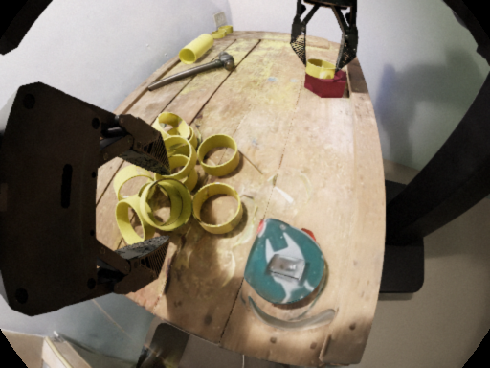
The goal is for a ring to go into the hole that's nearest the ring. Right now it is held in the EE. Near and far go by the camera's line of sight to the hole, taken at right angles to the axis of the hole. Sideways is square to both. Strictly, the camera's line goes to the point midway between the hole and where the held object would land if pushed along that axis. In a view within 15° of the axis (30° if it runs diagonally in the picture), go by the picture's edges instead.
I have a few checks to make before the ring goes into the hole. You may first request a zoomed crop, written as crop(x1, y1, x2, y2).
crop(270, 30, 370, 130)
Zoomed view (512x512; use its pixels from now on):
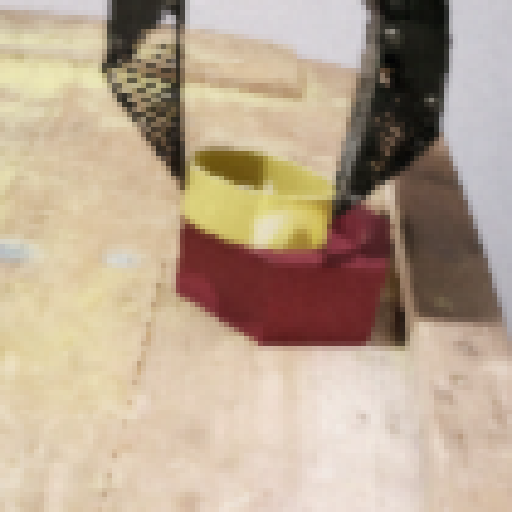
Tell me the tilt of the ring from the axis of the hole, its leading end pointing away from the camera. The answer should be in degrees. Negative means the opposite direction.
-4
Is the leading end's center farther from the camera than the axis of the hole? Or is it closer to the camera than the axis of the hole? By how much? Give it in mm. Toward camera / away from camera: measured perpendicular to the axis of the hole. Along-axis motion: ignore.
Hard to tell from this view: probably between 33.0 mm closer and 13.0 mm closer. I'd look again from closer, or from another side.
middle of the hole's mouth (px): (293, 215)
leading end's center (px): (254, 222)
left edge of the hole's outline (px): (218, 199)
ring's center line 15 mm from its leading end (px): (260, 185)
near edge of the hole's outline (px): (288, 247)
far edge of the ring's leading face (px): (258, 200)
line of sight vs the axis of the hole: 66°
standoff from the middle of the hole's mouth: 4.5 mm
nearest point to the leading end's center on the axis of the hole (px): (294, 205)
